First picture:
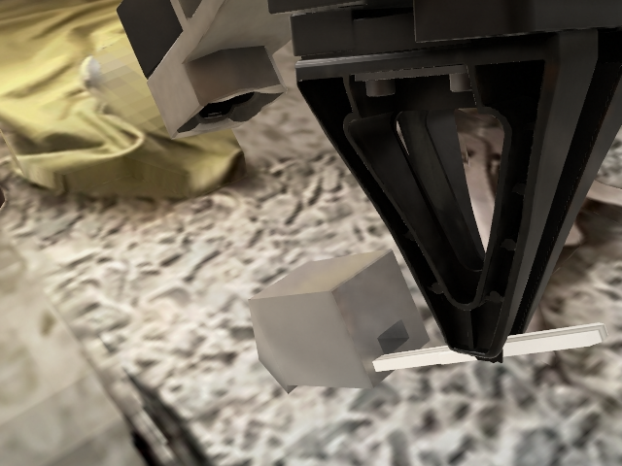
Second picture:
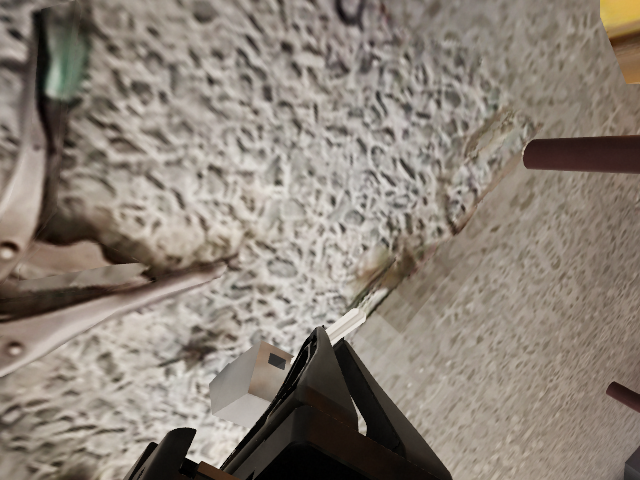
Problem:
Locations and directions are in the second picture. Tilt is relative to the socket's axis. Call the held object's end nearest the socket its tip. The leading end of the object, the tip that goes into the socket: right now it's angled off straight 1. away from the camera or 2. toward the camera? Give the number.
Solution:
1

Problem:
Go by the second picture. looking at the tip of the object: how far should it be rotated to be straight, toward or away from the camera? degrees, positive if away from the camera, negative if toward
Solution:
-6.9°

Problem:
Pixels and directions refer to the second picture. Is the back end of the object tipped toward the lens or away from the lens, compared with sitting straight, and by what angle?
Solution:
Toward the lens, 6.9°

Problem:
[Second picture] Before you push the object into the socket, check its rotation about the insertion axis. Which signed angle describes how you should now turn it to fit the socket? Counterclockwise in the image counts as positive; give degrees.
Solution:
+7.7°

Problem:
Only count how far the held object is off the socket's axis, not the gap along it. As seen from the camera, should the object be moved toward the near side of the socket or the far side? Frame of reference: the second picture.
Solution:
near

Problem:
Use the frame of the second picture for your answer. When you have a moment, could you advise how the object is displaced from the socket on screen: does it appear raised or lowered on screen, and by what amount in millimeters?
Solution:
Lowered, 6 mm
